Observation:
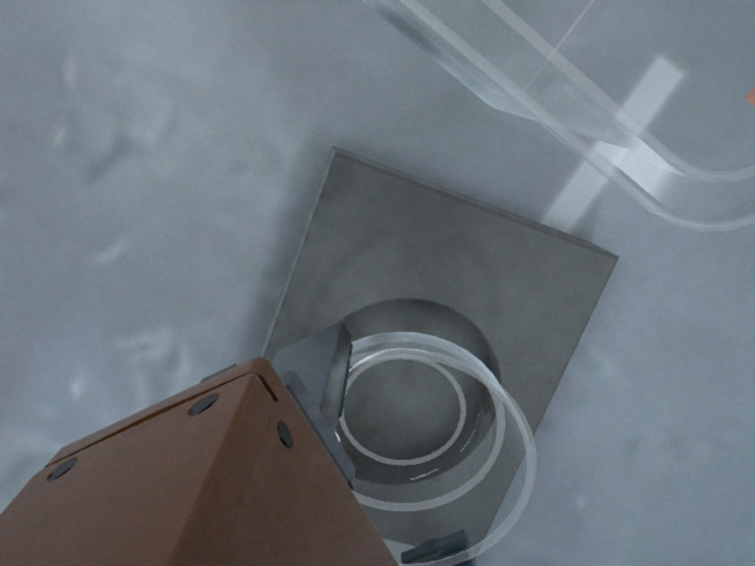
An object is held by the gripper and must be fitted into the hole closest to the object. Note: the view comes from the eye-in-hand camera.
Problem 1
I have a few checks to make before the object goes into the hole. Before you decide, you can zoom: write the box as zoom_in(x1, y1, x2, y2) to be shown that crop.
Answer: zoom_in(210, 216, 560, 566)
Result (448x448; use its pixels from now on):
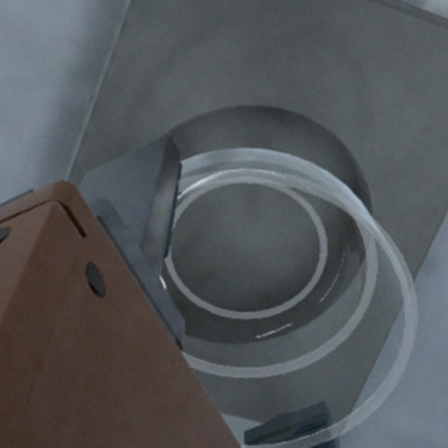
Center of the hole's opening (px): x=244, y=229
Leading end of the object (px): x=245, y=246
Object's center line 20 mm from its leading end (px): x=244, y=287
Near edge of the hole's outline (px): x=207, y=111
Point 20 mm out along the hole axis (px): x=255, y=263
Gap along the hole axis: 9.5 mm
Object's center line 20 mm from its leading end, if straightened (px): x=256, y=283
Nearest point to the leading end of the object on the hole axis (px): x=249, y=245
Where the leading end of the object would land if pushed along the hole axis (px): x=240, y=231

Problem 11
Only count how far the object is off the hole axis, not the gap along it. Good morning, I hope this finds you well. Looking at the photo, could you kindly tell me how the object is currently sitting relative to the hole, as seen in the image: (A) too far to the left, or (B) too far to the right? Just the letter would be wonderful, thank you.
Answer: A

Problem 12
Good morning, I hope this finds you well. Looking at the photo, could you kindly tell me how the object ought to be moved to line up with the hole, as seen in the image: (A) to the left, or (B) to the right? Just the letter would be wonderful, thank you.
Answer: B

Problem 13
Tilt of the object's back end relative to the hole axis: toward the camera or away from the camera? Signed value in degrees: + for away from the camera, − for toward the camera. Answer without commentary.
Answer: 1

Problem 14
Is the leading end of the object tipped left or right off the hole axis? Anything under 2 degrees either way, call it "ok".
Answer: Right

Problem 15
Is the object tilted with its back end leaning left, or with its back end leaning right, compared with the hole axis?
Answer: Left
